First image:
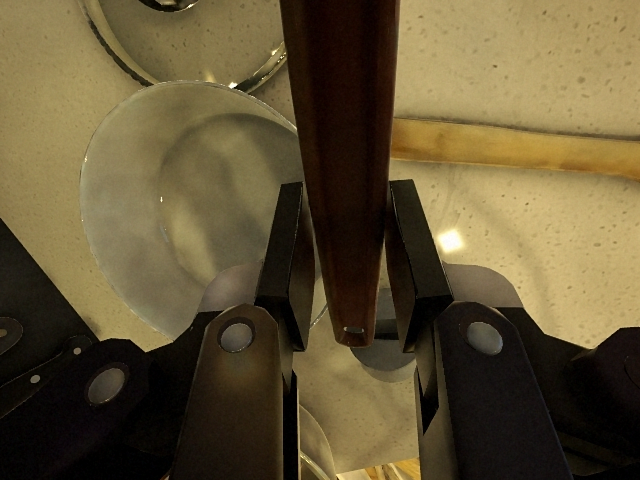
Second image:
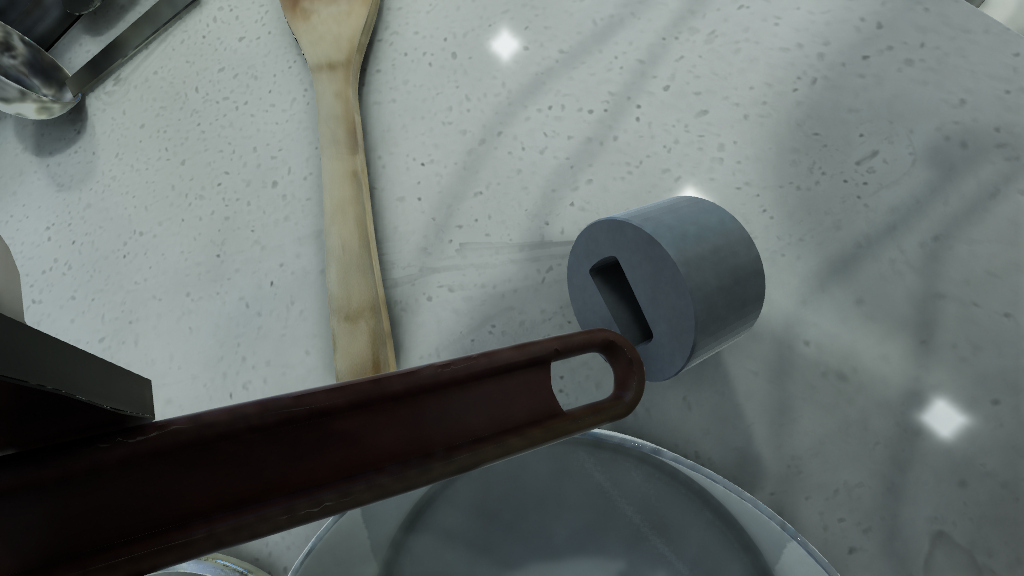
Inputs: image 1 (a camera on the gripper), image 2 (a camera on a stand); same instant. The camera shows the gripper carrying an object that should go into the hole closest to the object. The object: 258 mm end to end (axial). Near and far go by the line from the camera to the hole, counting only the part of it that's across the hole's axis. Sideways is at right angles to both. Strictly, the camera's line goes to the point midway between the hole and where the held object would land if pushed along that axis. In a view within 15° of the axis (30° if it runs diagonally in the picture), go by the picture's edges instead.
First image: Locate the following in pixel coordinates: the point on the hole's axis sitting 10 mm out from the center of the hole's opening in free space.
(382, 323)

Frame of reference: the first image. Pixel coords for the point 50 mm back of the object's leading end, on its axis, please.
(353, 301)

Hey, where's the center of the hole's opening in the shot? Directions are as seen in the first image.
(384, 329)

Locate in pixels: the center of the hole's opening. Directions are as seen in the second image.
(621, 302)

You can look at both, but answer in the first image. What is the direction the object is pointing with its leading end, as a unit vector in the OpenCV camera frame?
[0.10, 0.61, 0.79]

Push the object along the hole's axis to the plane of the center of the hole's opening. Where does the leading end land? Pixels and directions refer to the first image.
(359, 349)

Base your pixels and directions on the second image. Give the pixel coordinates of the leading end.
(636, 364)

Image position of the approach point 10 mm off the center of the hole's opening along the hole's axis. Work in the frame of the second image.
(594, 314)

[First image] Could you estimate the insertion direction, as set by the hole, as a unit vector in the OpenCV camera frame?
[0.28, 0.59, 0.76]

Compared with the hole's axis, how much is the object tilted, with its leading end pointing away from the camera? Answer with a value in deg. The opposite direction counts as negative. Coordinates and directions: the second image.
-0.2

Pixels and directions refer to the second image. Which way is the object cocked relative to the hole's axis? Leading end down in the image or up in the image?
Down

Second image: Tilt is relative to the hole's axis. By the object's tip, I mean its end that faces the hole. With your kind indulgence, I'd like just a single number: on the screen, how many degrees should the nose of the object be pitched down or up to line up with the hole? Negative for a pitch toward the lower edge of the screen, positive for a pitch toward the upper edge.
+10.3°

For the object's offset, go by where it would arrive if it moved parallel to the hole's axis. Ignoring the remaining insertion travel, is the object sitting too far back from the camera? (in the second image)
No.

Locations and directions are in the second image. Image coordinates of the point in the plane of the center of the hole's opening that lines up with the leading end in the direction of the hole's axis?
(678, 342)

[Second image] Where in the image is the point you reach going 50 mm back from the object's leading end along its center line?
(423, 420)

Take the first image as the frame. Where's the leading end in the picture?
(354, 341)

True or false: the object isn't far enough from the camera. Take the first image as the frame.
True

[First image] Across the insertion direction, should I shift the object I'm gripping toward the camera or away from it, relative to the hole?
I should shift it away from the camera.
